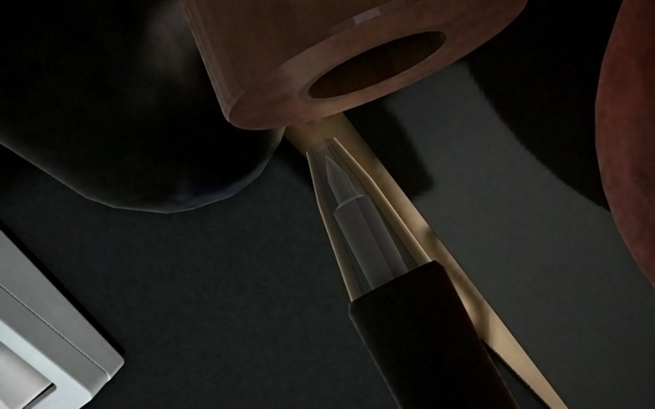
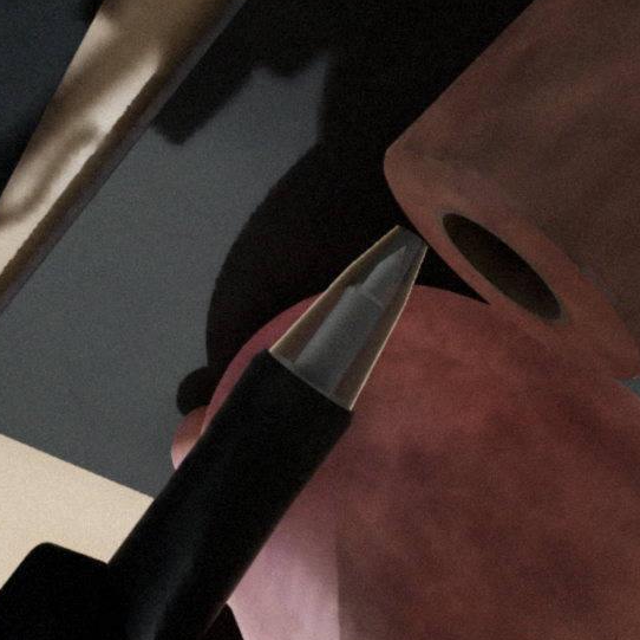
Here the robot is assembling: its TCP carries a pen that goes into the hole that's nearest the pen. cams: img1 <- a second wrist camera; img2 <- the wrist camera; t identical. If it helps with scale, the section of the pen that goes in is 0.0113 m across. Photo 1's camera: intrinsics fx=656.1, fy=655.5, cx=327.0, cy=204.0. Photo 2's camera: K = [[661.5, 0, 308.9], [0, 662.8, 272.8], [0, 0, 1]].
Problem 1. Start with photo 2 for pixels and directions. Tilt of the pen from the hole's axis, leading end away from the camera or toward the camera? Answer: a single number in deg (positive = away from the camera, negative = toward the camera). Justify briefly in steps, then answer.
If it were straight, the pen would be seen about 78° from end-on
It's seen about 79° from end-on
Its tail end leans 79 - 78 = 1° away from the camera, so its leading end points toward the camera
Answer: -1
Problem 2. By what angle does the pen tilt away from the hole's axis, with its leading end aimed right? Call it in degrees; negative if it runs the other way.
-9
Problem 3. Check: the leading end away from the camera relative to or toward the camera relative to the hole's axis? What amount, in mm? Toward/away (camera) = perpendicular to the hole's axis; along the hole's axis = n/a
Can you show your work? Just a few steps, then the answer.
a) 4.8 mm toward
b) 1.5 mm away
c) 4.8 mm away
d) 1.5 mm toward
Photo 2: leading end at (412, 236), hole at (498, 266)
Photo 1: leading end at (320, 145), hole at (376, 67)
Let g be the gap along the axis, d the offset away from photo 2's camera, and s the offset to the right in photo 2
s ≈ -8.3 mm
In photo 2 it looks 3.3 mm out along the axis: 0.97 g + 0.26 d + 0.02 s = 3.3
In photo 1 it looks -9.0 mm across the axis (right is positive): 0.78 d + 0.63 s = -9.0
Solving: g = 4.9 mm, d = -4.8 mm
Answer: a
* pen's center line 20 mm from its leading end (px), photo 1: (404, 308)
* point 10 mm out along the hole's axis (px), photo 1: (412, 155)
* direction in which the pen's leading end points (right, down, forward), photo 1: [-0.44, -0.88, 0.18]
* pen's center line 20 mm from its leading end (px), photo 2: (291, 406)
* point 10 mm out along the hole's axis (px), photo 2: (432, 336)
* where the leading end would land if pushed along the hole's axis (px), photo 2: (446, 201)
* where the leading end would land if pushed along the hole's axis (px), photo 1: (305, 105)
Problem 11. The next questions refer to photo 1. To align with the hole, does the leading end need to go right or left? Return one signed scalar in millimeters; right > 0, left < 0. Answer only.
8.7
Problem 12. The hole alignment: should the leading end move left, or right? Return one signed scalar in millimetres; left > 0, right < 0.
-8.7
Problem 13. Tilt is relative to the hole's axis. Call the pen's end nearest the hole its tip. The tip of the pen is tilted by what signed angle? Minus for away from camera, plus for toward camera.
-6°
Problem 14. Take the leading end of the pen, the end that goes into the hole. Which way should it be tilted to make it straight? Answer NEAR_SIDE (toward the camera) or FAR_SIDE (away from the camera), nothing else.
NEAR_SIDE
